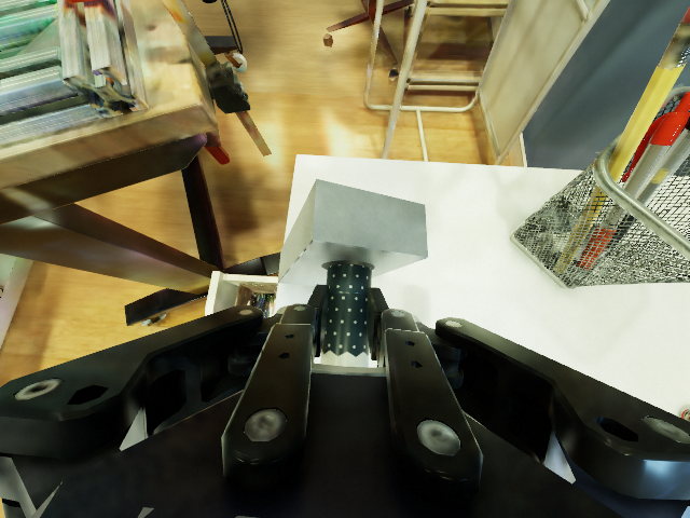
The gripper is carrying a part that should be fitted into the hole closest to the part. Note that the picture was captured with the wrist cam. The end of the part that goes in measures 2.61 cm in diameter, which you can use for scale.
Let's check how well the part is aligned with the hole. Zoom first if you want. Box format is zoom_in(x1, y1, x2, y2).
zoom_in(230, 210, 400, 380)
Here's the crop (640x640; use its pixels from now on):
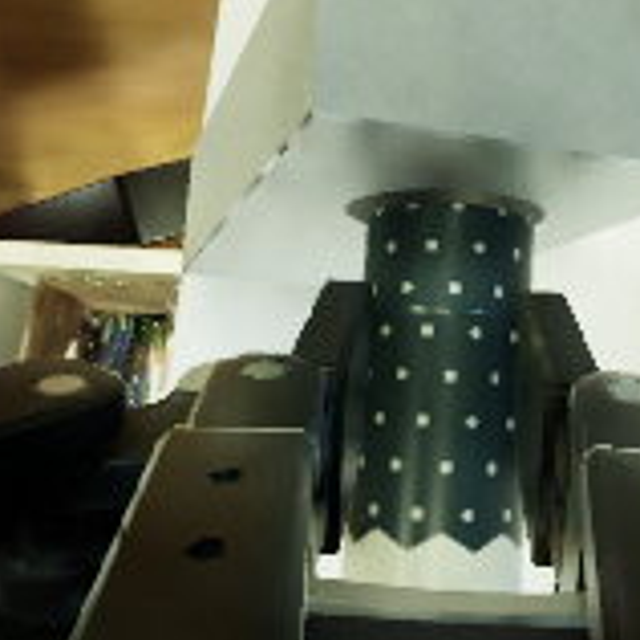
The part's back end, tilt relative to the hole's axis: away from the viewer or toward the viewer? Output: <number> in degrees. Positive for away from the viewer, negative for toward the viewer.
1
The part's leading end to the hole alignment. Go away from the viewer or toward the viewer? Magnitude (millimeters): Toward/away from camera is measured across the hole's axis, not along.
Unclear from this view: probably between 0 mm and 12 mm away. I'd look again from closer, or from another side.
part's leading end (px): (450, 220)
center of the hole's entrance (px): (445, 214)
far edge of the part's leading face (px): (450, 236)
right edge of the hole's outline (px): (545, 217)
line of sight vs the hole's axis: 77 deg
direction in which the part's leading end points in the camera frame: [0.04, -0.97, 0.24]
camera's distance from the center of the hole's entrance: 14.8 cm
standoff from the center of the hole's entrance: 1 mm
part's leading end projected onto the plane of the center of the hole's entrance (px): (451, 212)
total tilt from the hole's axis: 1 deg
